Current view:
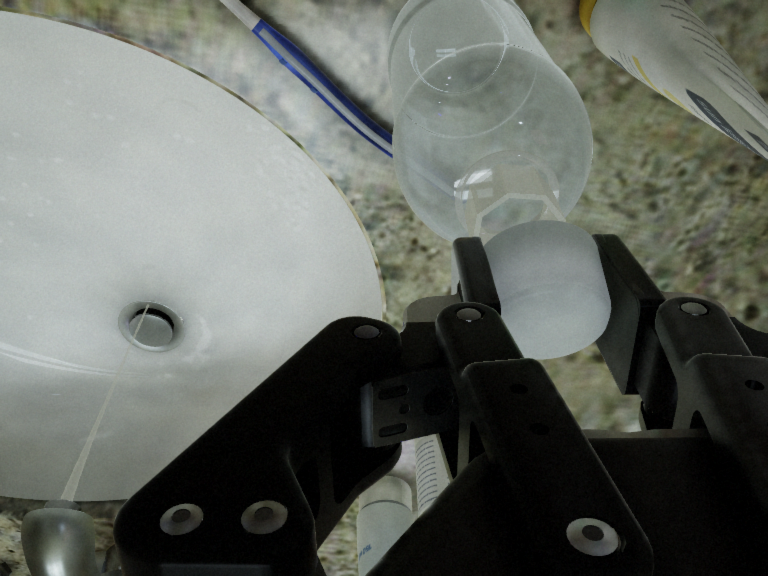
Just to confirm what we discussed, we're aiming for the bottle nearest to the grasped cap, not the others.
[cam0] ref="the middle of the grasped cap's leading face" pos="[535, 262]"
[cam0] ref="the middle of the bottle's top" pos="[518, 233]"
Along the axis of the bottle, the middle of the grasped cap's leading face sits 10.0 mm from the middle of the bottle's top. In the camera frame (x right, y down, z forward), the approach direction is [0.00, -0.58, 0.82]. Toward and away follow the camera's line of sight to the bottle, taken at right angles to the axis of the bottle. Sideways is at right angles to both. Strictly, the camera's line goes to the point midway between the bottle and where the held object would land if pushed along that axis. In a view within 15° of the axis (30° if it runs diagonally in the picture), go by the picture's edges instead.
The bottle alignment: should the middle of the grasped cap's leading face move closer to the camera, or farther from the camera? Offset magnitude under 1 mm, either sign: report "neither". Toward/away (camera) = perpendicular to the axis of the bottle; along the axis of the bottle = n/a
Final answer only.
closer
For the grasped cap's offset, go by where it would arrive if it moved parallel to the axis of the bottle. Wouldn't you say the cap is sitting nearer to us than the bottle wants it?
No
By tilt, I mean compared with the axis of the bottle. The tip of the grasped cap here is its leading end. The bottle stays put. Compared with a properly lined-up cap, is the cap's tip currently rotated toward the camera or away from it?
The tip is rotated 14° toward the camera.
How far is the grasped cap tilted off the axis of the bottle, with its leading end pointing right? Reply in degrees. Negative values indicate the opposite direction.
5
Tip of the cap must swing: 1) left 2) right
1
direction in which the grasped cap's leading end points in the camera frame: [0.00, -0.77, 0.64]
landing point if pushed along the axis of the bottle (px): [528, 240]
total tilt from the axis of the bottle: 15°
